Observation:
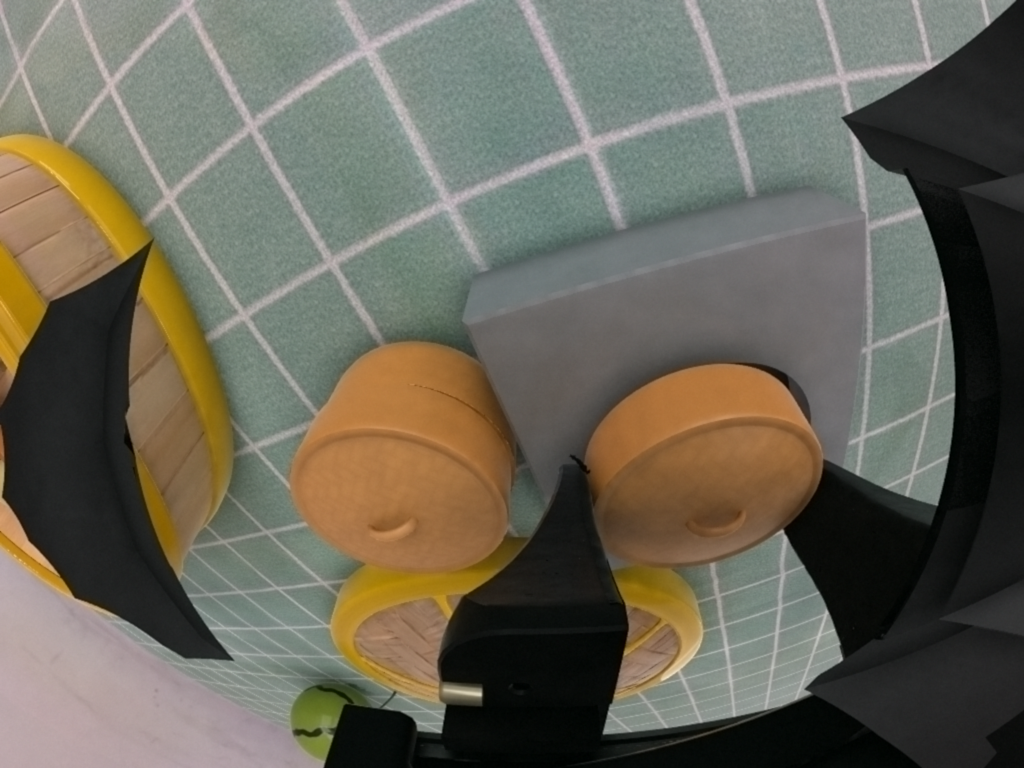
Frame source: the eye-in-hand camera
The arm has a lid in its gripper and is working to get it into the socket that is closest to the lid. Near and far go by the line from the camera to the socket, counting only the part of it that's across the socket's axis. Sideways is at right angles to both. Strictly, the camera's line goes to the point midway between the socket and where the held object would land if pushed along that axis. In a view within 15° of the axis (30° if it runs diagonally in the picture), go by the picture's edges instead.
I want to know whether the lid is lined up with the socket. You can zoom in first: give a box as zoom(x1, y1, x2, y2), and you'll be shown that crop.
zoom(470, 210, 880, 620)
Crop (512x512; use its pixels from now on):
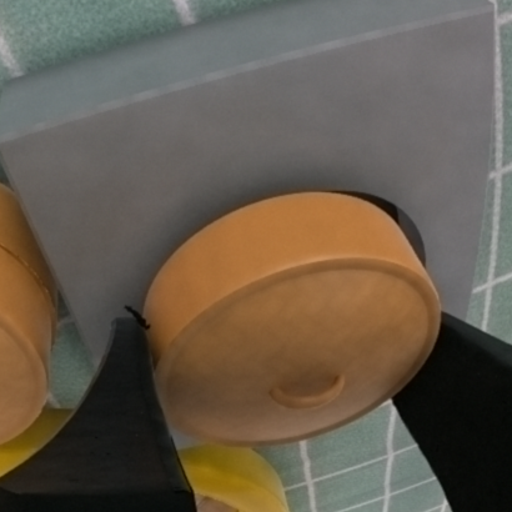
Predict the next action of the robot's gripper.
Swing the lid's rear end 3 degrees closer to the camera, pivoting on its leading end. Shift the lid 6 mm right and 9 mm farther from the camera. Then guide it straight in.
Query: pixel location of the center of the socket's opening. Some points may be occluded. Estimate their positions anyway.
(307, 305)
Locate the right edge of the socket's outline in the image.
(424, 249)
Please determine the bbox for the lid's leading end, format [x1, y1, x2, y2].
[142, 191, 408, 388]
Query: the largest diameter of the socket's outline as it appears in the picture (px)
263
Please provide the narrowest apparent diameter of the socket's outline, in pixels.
179
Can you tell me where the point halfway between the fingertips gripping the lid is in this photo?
(274, 343)
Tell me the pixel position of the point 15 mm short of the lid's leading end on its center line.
(299, 360)
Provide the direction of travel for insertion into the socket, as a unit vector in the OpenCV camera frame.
[0.02, -0.57, 0.82]
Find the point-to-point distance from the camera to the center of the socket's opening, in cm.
14.1 cm
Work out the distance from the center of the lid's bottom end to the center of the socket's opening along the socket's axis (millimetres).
5
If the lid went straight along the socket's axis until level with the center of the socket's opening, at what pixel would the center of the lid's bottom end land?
(275, 290)
